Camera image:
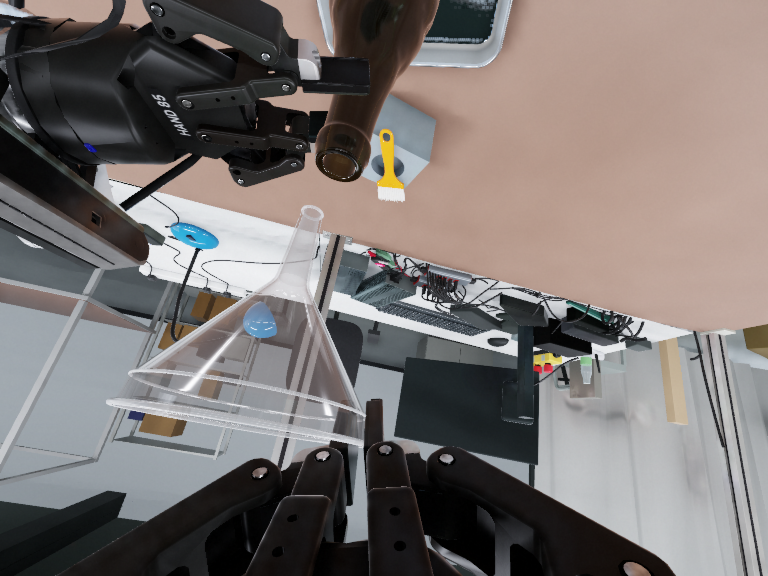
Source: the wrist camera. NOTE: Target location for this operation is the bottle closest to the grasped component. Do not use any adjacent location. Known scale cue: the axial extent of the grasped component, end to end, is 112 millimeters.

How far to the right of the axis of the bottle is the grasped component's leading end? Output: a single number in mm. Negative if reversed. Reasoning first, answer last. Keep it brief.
Leading end at (312, 211), bottle at (338, 166)
Gap along the axis ≈ 34.4 mm
Pushed straight in, it lands at (327, 162)
Its miss has a component of 11.9 px left
Scale that way ≈ 1.76 px/mm
Offset = 11.9 / 1.76 = 6.8 mm
=> -6.8

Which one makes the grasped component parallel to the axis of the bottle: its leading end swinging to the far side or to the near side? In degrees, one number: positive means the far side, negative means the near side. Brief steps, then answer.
If it were straight, the grasped component would be seen about 60° from end-on
It's seen about 55° from end-on
Its rear end leans 60 - 55 = 5° to the near side, so its leading end points to the far side
=> -5
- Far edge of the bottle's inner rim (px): (335, 176)
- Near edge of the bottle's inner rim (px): (342, 155)
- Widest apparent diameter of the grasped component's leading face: 23 px
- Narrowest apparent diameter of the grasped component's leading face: 13 px
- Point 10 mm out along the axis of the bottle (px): (334, 180)
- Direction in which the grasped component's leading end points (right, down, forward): [0.15, -0.89, 0.44]
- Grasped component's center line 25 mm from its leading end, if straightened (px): (300, 252)
